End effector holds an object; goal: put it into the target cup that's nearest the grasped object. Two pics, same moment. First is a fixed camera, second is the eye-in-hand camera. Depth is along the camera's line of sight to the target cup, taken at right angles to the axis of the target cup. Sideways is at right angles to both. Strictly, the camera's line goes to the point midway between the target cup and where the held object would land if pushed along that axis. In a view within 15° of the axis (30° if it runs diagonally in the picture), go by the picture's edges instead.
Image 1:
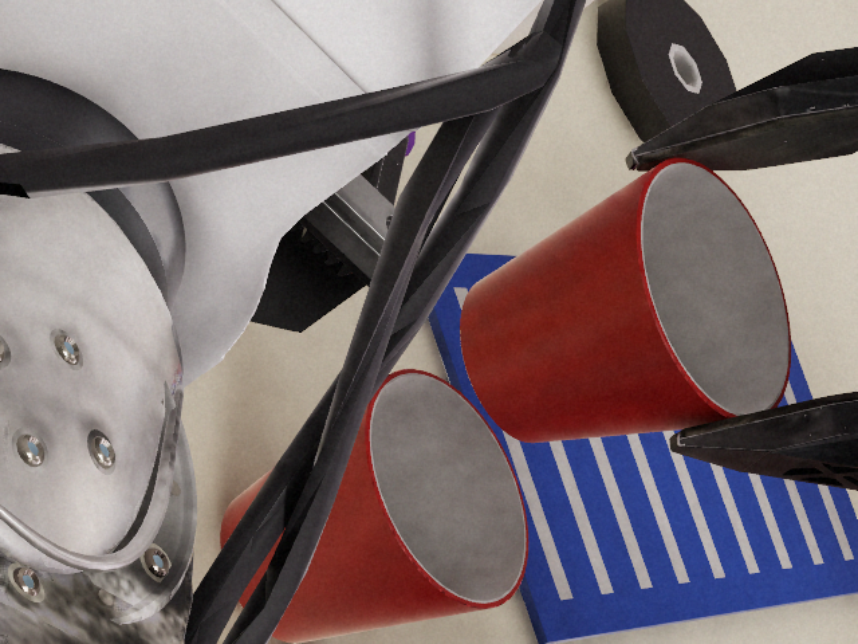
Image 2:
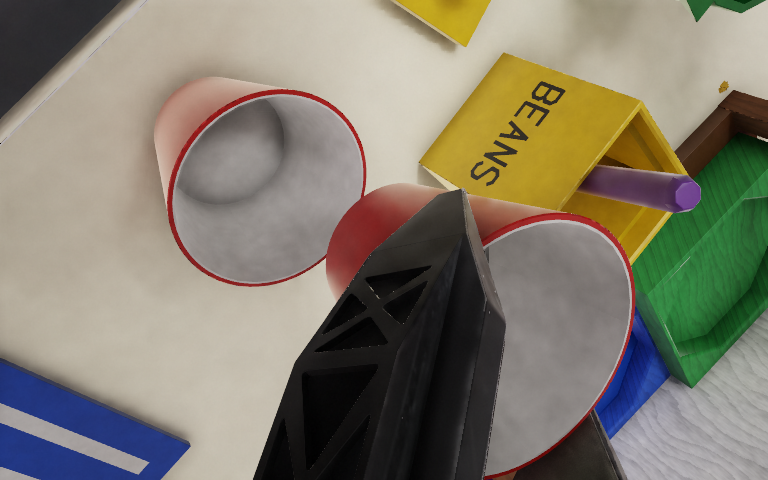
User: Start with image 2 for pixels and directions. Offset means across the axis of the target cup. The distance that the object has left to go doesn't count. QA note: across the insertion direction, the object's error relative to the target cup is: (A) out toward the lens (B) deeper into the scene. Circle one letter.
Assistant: B

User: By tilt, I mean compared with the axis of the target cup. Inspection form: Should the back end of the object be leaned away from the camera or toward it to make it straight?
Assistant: The back end should be leaned 6° away from the camera.

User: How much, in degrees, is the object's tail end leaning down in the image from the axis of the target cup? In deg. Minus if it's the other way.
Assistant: -1
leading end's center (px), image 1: (511, 360)
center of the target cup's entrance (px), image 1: (449, 486)
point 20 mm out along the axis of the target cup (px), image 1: (524, 452)
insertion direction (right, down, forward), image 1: [-0.77, 0.38, 0.52]
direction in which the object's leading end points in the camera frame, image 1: [-0.78, 0.28, 0.56]
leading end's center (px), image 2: (392, 253)
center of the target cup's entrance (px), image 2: (274, 194)
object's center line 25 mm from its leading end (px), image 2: (449, 297)
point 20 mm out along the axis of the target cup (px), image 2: (307, 226)
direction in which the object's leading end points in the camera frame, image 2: [-0.46, -0.35, 0.81]
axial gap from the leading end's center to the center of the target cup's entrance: 29.6 mm
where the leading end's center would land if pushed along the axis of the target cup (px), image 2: (336, 205)
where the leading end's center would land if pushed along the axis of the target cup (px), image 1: (401, 413)
